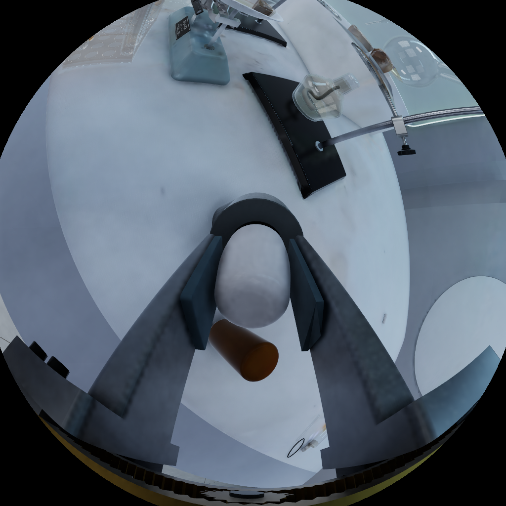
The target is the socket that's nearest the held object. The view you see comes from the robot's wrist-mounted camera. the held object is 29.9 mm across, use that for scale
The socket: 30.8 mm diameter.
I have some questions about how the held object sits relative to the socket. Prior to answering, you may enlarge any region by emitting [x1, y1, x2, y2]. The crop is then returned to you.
[180, 190, 350, 360]
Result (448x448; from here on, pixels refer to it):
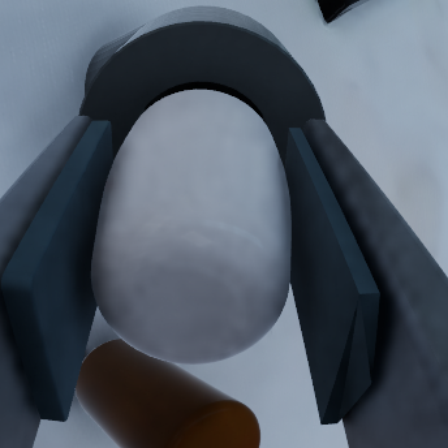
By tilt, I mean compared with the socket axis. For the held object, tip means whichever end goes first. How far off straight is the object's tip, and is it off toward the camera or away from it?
2°, away from the camera
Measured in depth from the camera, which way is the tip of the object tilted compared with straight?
Away from the camera
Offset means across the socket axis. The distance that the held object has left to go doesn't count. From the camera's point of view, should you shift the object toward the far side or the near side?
The far side
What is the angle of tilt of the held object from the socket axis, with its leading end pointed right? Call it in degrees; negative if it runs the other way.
1
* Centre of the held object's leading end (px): (200, 163)
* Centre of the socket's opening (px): (201, 150)
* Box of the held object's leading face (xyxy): [124, 88, 276, 230]
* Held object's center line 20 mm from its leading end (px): (196, 211)
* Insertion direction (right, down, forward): [0.04, -0.40, 0.92]
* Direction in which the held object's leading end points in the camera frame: [0.05, -0.37, 0.93]
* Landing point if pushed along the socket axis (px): (201, 141)
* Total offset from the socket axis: 2.2 mm
